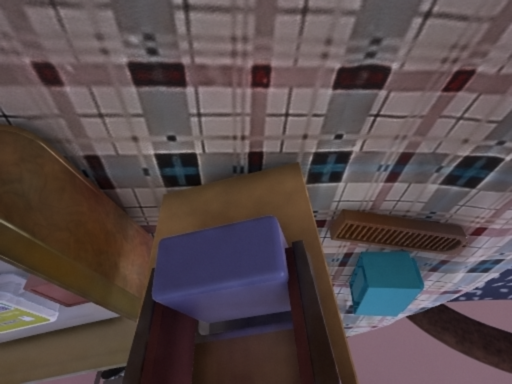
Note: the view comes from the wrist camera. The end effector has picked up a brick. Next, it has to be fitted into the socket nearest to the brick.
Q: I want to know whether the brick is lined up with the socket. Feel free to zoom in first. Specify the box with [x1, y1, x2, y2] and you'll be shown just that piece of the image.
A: [160, 194, 350, 384]
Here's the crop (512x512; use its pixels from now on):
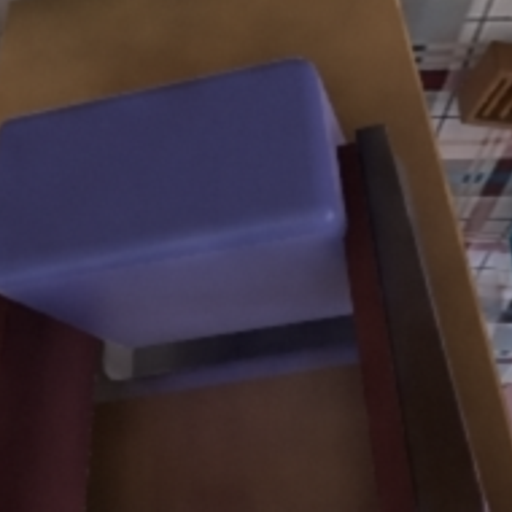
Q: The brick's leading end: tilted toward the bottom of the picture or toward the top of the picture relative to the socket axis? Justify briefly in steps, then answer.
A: Leading end at [244, 262]
30 mm back along its center line: [176, 195]
If it were straight, that would be at [177, 168]
The difference has a component of 25.9 px toward the bottom of the picture
At about 7.75 px/mm, that's 25.9 / 7.75 = 3.3 mm
Its rear end leans asin(3.3 / 30) = 6° that way, so its leading end points toward the top of the picture
So: up
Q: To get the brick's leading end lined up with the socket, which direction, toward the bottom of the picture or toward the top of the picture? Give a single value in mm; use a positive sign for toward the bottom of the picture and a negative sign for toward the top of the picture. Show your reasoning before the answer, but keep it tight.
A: Leading end at [244, 262], socket at [245, 270]
Gap along the axis ≈ 2.3 mm
Pushed straight in, it lands at [248, 268]
Its miss has a component of 2.2 px toward the top of the picture
Scale that way ≈ 6.56 px/mm
Offset = 2.2 / 6.56 = 0.3 mm
So: 0.3
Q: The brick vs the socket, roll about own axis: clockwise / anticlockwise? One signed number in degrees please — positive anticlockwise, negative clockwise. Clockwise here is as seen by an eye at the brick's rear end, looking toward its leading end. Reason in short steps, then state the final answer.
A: Across its leading end, its midline runs from [123, 283] to [372, 240]
Matched to the socket, that would run from [123, 284] to [372, 239]
So it's rolled about 1° clockwise
So: -1
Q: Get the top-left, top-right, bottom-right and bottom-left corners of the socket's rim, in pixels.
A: [112, 219], [375, 168], [408, 333], [102, 382]
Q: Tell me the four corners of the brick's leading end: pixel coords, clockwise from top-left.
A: [124, 221], [361, 177], [385, 310], [122, 351]
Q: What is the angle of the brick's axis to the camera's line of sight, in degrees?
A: 21
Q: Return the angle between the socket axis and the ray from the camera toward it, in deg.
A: 26
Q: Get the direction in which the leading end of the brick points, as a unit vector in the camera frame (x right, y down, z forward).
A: [0.25, 0.55, 0.80]
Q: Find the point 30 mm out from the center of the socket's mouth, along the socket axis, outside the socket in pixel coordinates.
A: [179, 180]
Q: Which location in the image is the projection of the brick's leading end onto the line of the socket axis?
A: [241, 264]
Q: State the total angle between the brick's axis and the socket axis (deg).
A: 6
